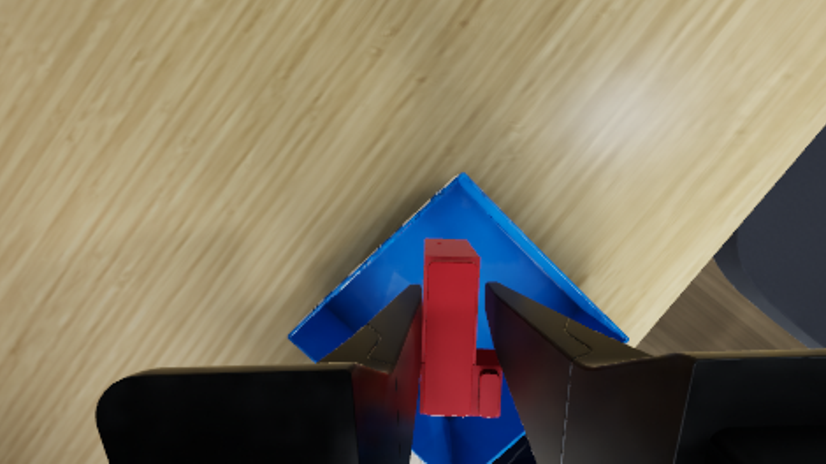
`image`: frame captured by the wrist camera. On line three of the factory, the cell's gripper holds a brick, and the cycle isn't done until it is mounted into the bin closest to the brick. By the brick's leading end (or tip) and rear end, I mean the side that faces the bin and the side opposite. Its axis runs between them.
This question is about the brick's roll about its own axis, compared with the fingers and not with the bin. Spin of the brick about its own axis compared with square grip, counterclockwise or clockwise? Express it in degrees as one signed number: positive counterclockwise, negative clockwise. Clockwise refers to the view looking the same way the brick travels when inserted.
-3
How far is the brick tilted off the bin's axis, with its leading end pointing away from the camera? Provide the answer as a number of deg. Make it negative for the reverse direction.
-1
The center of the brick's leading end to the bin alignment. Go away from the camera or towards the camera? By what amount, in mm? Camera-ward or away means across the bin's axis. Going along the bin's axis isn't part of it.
away, 26 mm
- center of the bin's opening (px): (458, 338)
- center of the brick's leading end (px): (443, 300)
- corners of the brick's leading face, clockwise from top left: (424, 238), (466, 239), (461, 360), (420, 359)
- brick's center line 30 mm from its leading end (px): (449, 339)
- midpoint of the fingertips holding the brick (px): (447, 298)
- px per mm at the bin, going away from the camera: 2.1
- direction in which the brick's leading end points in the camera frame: [0.01, -0.09, 1.00]
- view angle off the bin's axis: 27°
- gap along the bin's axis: 20 mm
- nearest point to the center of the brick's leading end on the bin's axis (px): (464, 362)
